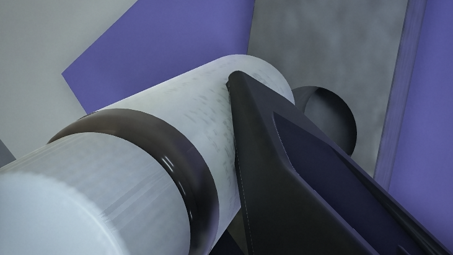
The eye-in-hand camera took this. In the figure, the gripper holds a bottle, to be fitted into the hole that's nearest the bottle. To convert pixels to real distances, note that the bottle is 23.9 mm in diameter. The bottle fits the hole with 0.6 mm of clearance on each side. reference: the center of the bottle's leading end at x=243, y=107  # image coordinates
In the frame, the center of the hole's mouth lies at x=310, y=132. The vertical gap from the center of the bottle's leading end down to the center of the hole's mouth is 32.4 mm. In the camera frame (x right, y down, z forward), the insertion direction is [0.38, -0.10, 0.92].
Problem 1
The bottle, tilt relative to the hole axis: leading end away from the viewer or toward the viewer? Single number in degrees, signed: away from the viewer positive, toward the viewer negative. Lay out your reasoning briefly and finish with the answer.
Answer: If it were straight, the bottle would be seen about 22° from end-on
It's seen about 19° from end-on
Its back end leans 22 - 19 = 3° toward the viewer, so its leading end points away from the viewer
Answer: +3

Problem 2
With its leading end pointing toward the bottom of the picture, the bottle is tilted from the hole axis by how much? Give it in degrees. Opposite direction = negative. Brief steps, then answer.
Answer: Leading end at x=243, y=107
50 mm back along its center line: x=152, y=181
If it were straight, that would be at x=111, y=135
The difference has a component of 57.0 px toward the bottom of the picture
At about 7.24 px/mm, that's 57.0 / 7.24 = 7.9 mm
Its back end leans asin(7.9 / 50) = 9° that way, so its leading end points toward the top of the picture
Answer: -9

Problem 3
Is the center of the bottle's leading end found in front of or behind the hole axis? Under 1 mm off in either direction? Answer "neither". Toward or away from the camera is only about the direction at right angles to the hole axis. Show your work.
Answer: Leading end at x=243, y=107, hole at x=310, y=132
Gap along the axis ≈ 32.4 mm
Pushed straight in, it lands at x=287, y=97
Its miss has a component of 10.7 px away from the viewer
Scale that way ≈ 3.55 px/mm
Offset = 10.7 / 3.55 = 3.0 mm
Answer: Behind
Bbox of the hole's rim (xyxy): [266, 86, 356, 178]
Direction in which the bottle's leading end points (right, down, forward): [0.26, -0.23, 0.94]
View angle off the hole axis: 16°
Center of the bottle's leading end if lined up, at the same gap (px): x=271, y=150
